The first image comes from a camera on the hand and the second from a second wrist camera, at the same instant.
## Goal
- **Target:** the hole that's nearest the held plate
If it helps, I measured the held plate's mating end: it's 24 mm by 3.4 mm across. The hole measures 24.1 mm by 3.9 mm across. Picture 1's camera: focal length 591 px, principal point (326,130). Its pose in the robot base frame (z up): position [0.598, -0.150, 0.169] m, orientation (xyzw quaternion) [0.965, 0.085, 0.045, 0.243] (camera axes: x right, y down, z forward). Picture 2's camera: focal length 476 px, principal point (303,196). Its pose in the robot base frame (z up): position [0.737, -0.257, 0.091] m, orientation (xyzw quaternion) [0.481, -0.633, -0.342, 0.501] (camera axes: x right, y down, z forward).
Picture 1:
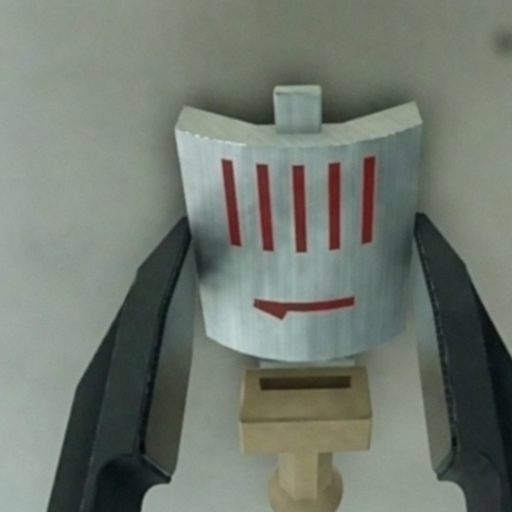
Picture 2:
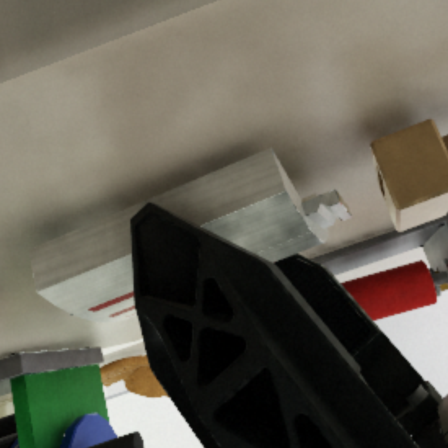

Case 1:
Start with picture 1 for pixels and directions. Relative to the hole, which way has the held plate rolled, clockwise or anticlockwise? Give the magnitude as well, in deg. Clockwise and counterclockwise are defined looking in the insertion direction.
clockwise, 1°

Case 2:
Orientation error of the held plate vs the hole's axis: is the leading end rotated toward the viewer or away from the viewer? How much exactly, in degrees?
away, 1°

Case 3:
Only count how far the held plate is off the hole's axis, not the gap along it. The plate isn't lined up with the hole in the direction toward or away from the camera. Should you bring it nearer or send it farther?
Farther

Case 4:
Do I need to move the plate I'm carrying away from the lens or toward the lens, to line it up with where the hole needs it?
I need to move it away from the lens.

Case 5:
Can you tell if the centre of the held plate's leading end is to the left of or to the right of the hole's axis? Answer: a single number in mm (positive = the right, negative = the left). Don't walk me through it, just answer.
+0.5

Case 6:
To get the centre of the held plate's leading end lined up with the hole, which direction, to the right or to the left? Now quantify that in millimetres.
left, 0.5 mm
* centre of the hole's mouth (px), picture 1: (305,382)
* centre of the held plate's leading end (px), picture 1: (307,362)
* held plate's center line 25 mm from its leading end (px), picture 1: (304,290)
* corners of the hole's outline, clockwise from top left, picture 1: (260,377), (349,375), (351,387), (259,390)
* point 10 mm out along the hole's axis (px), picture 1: (305,356)
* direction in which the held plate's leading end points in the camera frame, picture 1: [0.01, 0.87, 0.50]
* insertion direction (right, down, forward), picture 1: [-0.02, 0.88, 0.48]
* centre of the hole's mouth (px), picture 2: (381,183)
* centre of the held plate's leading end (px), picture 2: (344,204)
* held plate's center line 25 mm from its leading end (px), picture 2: (254,240)
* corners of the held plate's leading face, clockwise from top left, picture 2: (335,188), (348,206), (352,217), (340,202)
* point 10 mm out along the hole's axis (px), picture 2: (343,197)
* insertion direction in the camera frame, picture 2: [0.93, -0.34, -0.11]
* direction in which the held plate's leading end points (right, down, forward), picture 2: [0.92, -0.37, -0.13]
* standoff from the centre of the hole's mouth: 10.2 mm
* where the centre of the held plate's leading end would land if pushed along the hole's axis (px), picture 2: (383,190)
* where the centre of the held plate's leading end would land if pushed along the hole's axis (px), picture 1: (307,388)

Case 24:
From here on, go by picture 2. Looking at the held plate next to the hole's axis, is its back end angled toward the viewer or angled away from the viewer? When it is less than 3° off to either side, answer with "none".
none

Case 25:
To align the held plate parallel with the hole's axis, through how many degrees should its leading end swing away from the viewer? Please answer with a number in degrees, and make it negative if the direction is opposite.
+1
